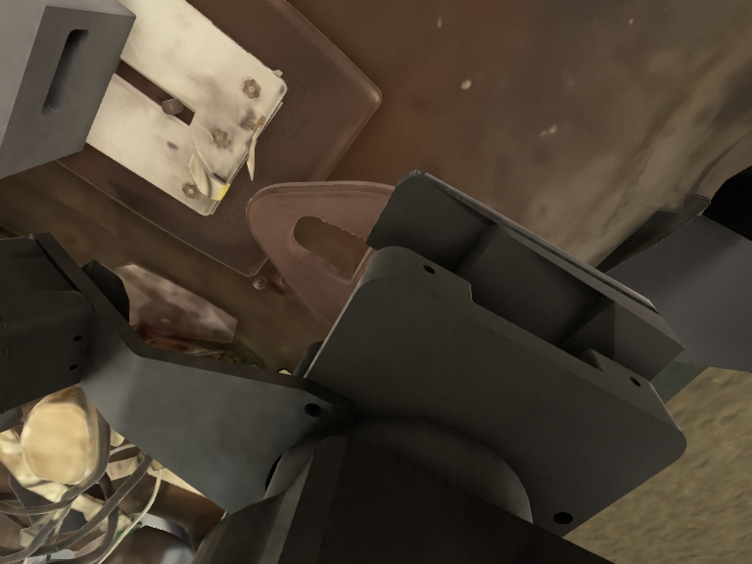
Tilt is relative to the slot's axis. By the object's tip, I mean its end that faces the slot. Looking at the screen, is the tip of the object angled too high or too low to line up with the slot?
Too low
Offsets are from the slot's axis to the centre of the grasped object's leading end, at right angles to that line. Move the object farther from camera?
Yes
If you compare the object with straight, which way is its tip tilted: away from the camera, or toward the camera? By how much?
Away from the camera, 8 degrees
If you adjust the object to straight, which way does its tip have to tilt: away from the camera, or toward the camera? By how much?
Toward the camera, 8 degrees
